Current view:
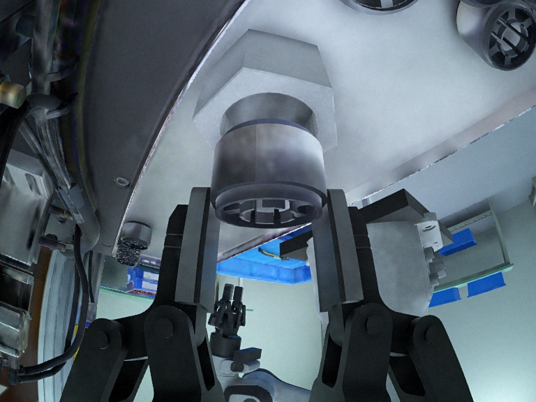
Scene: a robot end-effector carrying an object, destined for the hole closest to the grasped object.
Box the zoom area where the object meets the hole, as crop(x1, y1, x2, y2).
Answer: crop(140, 30, 380, 270)
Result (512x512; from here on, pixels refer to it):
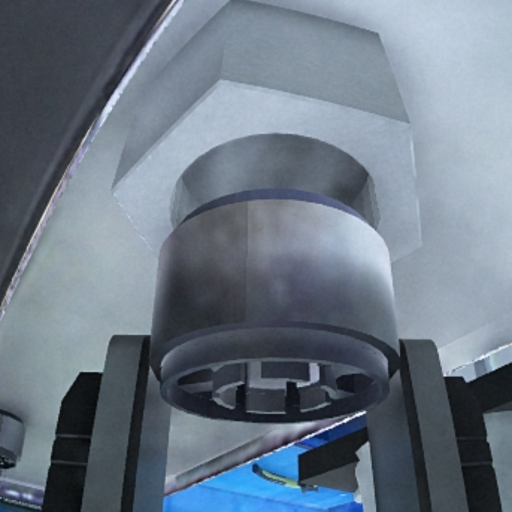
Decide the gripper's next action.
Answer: Swing the object's back end 8.8° toward the camera, pivoting on its leading end. Move the object 4.1 mm away from the camera. Then push it straight in.
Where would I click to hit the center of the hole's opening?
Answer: (275, 217)
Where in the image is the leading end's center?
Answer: (273, 251)
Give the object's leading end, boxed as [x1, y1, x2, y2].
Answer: [172, 188, 375, 297]
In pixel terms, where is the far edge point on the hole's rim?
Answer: (275, 282)
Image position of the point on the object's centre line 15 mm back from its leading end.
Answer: (274, 338)
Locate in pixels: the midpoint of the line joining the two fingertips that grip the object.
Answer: (271, 397)
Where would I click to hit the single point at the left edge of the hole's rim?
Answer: (170, 220)
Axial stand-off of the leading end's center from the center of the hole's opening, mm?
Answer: 11.7 mm
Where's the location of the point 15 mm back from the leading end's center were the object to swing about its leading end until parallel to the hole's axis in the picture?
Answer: (274, 331)
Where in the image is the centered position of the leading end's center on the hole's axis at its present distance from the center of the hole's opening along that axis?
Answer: (275, 268)
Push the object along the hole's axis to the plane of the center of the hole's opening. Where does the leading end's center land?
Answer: (273, 201)
